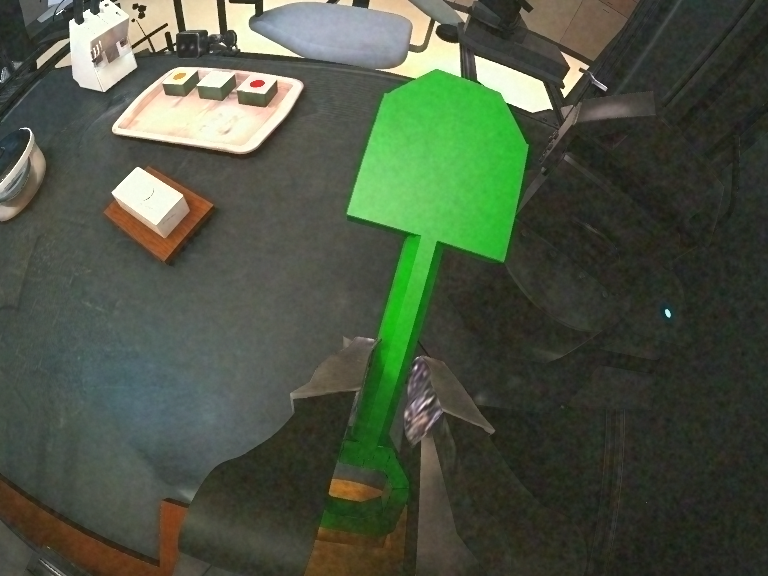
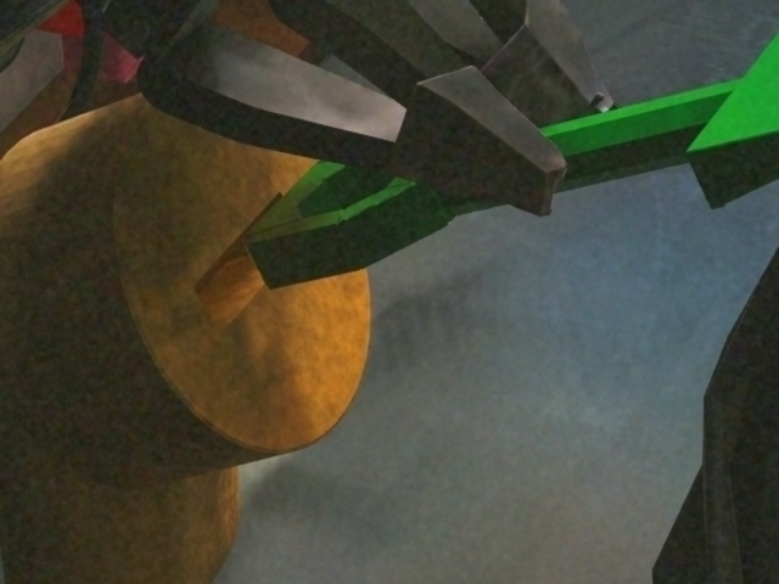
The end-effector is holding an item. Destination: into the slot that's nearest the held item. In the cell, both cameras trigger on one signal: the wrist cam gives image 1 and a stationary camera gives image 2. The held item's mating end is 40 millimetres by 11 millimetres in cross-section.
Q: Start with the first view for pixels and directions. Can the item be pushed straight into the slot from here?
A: Not yet. Swing the item's tail end 3° left and 3° towards the camera, pivoting on its leading end. Move the item 2.1 mm right and 5.0 mm away from the camera. Then slide it straight in.
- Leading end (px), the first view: (341, 522)
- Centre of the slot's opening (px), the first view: (343, 534)
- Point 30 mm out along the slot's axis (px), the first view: (356, 485)
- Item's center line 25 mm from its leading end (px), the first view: (355, 476)
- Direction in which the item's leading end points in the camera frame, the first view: [-0.27, 0.96, 0.04]
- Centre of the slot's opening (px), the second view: (250, 261)
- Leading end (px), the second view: (290, 222)
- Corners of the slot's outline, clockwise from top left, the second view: (279, 191), (305, 236), (220, 334), (192, 287)
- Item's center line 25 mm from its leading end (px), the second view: (382, 200)
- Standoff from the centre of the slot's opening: 12.3 mm
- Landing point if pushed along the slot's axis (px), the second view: (246, 236)
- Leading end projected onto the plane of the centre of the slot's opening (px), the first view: (336, 541)
